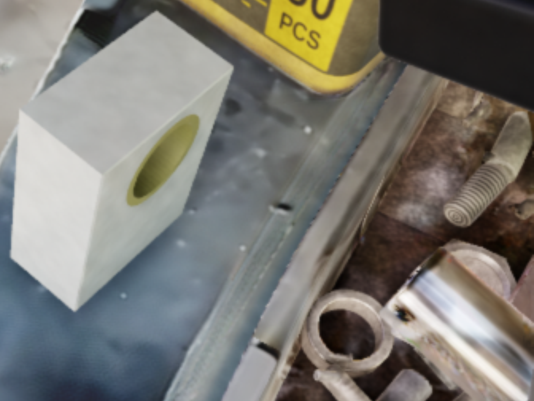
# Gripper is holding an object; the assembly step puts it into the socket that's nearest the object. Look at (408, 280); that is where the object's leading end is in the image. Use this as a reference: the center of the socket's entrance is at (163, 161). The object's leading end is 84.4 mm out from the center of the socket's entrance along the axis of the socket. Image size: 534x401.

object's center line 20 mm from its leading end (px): (462, 325)
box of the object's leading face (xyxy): [377, 245, 441, 313]
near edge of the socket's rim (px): (151, 153)
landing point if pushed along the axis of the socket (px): (192, 117)
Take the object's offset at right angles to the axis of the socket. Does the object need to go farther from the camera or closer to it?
Farther from the camera, by 3 mm.
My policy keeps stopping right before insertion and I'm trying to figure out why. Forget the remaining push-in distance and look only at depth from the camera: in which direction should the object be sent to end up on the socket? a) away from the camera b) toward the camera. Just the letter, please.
a
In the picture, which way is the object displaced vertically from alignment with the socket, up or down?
Up
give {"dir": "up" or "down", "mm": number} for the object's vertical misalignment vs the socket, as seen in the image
{"dir": "up", "mm": 17}
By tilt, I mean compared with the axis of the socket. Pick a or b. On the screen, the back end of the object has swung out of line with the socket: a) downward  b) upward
a
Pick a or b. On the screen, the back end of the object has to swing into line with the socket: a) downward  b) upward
b
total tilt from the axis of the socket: 3°
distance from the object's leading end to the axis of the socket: 17 mm
